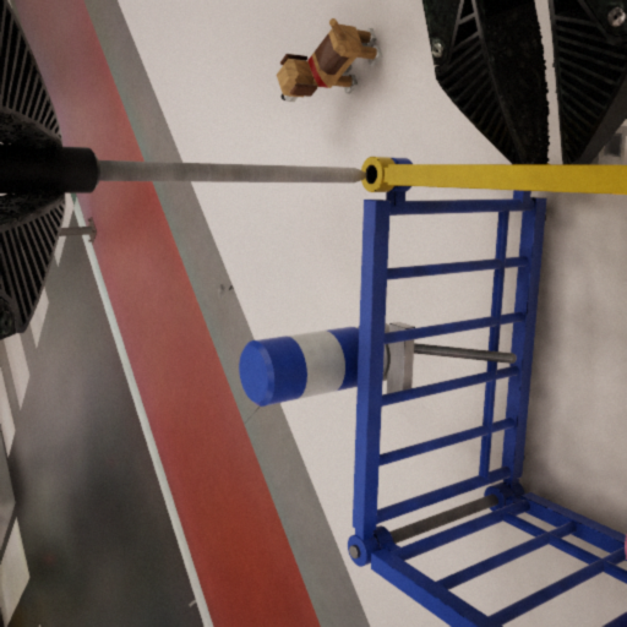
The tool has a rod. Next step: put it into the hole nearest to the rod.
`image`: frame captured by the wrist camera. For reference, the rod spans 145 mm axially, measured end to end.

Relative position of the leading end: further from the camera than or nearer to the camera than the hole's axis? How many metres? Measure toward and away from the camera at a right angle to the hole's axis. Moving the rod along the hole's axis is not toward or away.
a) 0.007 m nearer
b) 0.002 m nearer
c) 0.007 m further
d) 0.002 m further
b
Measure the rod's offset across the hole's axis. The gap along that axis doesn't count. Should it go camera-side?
No.
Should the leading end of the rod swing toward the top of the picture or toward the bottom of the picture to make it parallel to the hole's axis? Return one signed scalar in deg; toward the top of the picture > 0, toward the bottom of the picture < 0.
0
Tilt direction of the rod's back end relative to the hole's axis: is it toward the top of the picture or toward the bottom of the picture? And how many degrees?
0 degrees
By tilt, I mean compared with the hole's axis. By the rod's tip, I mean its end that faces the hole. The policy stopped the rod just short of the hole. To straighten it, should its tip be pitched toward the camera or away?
Its tip should be pitched toward the camera.
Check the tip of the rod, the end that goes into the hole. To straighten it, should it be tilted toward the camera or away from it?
Toward the camera
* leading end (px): (362, 175)
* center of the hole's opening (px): (371, 174)
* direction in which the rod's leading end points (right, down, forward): [0.76, -0.11, 0.64]
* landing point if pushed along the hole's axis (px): (374, 175)
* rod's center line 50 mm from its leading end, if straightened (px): (251, 174)
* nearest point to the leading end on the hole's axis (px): (359, 174)
